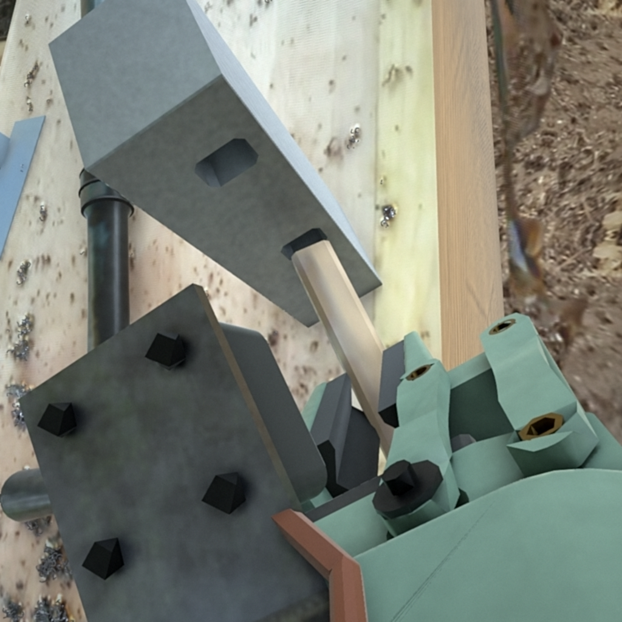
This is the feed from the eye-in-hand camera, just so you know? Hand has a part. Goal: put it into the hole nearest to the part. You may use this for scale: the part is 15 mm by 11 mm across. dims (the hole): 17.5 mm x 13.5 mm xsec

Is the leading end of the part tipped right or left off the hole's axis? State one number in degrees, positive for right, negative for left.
0

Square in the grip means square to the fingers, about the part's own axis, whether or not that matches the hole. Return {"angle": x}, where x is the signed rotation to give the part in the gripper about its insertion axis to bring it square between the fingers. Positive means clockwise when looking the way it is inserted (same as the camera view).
{"angle": -20}

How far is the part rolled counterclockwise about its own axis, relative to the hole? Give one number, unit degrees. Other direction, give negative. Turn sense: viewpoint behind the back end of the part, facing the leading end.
-16

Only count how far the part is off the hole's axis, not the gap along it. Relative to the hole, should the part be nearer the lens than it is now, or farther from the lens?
Farther

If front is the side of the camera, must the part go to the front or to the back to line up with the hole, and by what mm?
To the back, 3.7 mm.

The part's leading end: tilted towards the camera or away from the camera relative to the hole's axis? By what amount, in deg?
0°
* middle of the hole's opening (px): (304, 244)
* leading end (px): (311, 253)
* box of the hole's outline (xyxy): [277, 225, 329, 262]
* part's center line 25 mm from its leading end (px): (338, 308)
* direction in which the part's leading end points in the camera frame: [-0.39, -0.82, 0.42]
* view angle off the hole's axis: 58°
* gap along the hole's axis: 7.2 mm
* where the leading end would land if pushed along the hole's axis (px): (303, 239)
